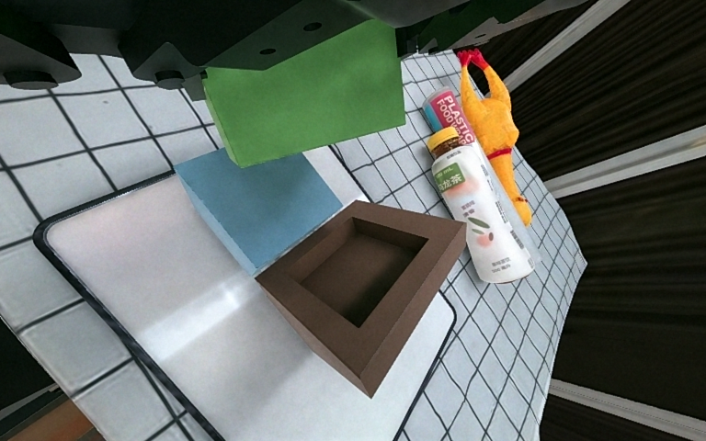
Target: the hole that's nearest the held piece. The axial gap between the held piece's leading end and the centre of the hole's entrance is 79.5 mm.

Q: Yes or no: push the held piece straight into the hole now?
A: No. Tilt the held piece's back end 4° left and 7° toward the camera, pivoting on its leading end. Turn it 15° counterclockwise, as seen from its back end. Move the held piece 4.1 mm right and 2.3 mm toward the camera. Then slide it straight in.
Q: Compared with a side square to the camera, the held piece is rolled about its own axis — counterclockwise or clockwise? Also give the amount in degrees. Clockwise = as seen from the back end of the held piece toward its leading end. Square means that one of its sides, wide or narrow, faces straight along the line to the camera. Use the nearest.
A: Counterclockwise, 19°
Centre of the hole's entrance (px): (353, 256)
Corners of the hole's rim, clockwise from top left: (283, 272), (351, 216), (429, 238), (358, 328)
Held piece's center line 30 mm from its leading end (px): (287, 77)
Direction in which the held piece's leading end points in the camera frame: [0.20, 0.88, 0.43]
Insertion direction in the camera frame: [0.25, 0.81, 0.53]
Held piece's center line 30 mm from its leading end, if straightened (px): (282, 77)
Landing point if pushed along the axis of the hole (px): (347, 256)
